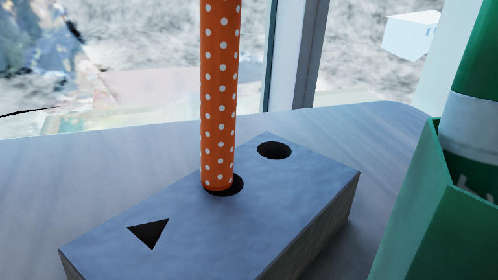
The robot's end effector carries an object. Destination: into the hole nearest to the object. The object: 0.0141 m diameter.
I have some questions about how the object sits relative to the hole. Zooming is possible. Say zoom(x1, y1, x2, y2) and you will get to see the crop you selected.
zoom(120, 70, 290, 240)
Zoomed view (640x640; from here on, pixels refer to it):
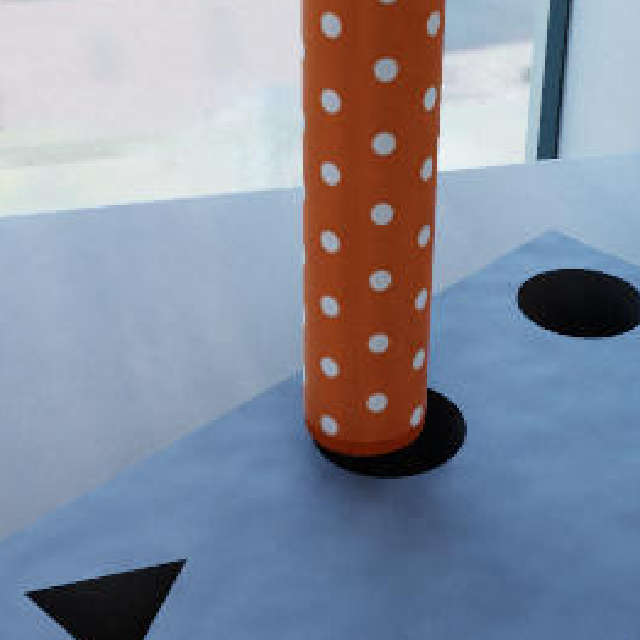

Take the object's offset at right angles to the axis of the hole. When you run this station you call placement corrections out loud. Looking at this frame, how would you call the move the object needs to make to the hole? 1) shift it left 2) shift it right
2

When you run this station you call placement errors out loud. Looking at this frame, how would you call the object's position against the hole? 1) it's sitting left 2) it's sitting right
1

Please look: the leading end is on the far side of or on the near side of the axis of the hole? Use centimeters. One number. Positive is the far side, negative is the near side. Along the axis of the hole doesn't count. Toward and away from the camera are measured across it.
-0.05

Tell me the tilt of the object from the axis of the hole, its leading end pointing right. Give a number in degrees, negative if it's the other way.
-1

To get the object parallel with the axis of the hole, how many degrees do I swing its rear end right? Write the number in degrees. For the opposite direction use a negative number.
-1

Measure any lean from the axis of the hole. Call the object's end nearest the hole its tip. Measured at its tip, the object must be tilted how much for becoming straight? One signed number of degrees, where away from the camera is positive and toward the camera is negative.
+3°

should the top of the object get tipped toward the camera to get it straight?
yes
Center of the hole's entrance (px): (389, 427)
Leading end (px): (364, 423)
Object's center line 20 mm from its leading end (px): (368, 272)
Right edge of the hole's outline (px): (466, 427)
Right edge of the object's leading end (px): (424, 424)
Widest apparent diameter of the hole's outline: 155 px
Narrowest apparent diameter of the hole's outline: 96 px
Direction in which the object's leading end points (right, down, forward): [-0.06, 0.89, 0.46]
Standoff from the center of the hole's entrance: 0.10 cm
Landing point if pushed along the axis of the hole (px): (364, 429)
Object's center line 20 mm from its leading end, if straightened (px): (365, 277)
